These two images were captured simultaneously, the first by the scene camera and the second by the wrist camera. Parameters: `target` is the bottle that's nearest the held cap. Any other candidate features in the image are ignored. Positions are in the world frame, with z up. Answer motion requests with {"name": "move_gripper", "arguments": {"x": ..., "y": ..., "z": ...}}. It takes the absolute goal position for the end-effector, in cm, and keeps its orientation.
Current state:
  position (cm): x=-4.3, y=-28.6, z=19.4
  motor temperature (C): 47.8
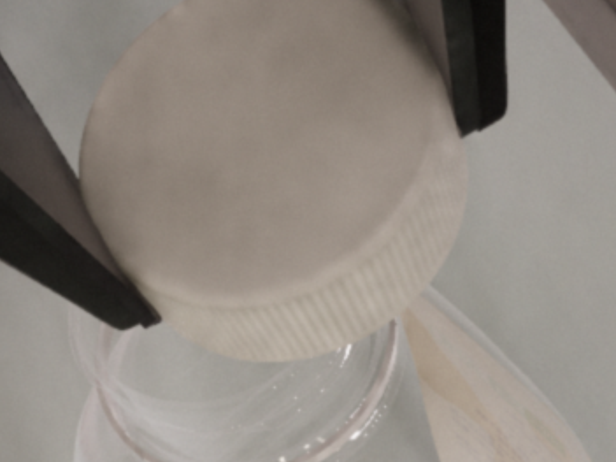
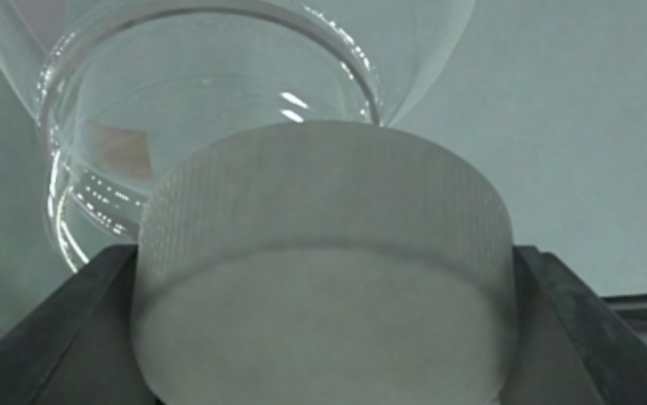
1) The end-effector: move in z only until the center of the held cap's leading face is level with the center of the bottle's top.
{"name": "move_gripper", "arguments": {"x": -4.3, "y": -28.6, "z": 18.9}}
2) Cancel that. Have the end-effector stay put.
{"name": "move_gripper", "arguments": {"x": -4.3, "y": -28.6, "z": 19.4}}
